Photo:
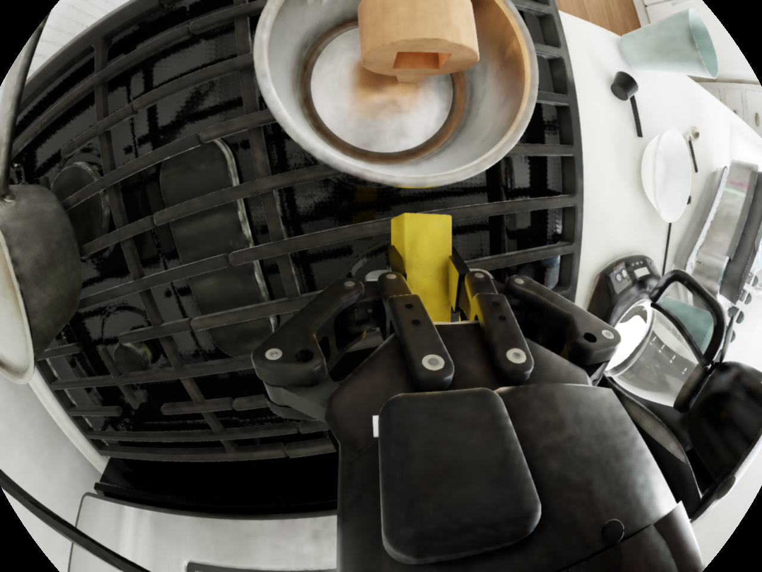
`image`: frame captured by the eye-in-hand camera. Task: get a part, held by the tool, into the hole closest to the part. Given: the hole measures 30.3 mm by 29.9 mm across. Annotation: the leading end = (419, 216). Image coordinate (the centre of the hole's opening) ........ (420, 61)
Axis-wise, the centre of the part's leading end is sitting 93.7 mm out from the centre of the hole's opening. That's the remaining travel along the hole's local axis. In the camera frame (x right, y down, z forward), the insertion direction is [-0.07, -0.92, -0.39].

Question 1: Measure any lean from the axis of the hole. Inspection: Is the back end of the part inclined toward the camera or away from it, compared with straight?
The back end is inclined 17° toward the camera.
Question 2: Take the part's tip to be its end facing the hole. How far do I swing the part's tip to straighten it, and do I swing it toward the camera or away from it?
17°, toward the camera
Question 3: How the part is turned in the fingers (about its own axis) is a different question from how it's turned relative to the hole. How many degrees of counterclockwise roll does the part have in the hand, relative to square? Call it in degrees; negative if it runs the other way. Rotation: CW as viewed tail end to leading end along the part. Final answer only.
-10
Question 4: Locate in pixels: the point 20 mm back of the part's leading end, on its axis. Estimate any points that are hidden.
(420, 251)
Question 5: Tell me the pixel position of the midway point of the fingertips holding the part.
(420, 260)
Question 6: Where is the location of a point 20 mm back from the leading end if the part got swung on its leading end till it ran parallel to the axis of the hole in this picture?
(420, 250)
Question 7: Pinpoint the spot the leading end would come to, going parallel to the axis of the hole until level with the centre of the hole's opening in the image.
(409, 55)
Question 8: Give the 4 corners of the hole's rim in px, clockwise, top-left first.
(397, 51), (452, 53), (439, 69), (392, 68)
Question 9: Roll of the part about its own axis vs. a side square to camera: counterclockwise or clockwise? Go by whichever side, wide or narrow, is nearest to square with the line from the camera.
Clockwise
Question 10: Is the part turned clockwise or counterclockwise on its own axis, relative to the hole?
Clockwise
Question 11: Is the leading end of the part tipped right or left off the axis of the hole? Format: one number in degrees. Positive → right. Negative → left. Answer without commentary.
+1
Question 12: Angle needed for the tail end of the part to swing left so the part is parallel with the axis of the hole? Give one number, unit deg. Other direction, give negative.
-1
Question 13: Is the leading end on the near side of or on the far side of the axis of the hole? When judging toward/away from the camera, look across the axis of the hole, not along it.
Near side
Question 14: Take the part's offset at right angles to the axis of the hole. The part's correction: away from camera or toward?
Away from the camera.
